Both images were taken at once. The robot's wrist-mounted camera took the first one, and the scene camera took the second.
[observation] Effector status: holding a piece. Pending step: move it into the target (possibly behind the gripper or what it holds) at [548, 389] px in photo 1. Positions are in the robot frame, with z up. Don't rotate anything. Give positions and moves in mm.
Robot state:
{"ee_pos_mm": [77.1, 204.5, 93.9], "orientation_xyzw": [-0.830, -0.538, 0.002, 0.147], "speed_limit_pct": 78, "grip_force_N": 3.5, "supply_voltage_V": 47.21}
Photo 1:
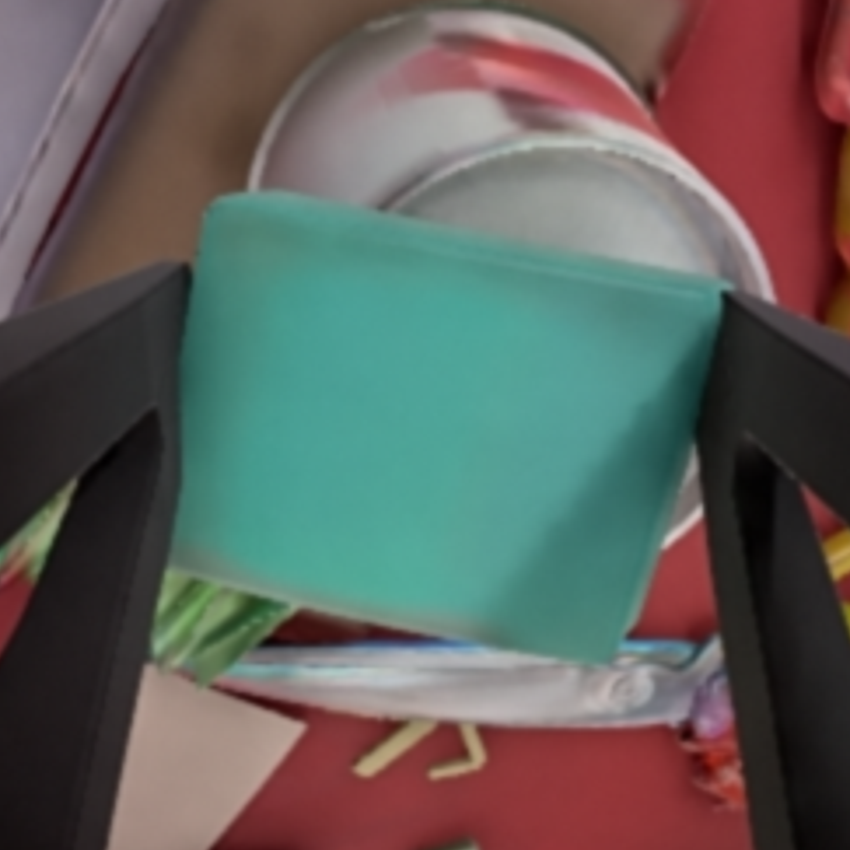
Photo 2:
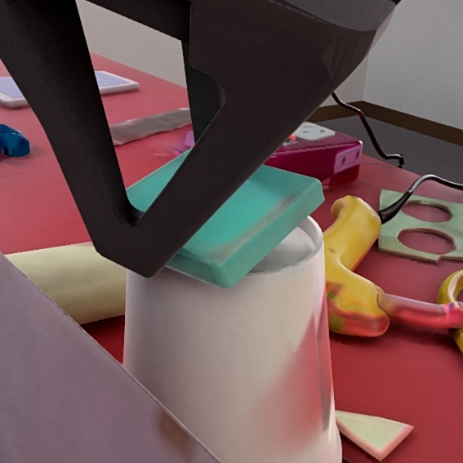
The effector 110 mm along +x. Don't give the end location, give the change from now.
[110.0, 0.0, 0.0]
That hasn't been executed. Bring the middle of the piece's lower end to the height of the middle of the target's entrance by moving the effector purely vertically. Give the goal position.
[77.1, 204.5, 87.1]
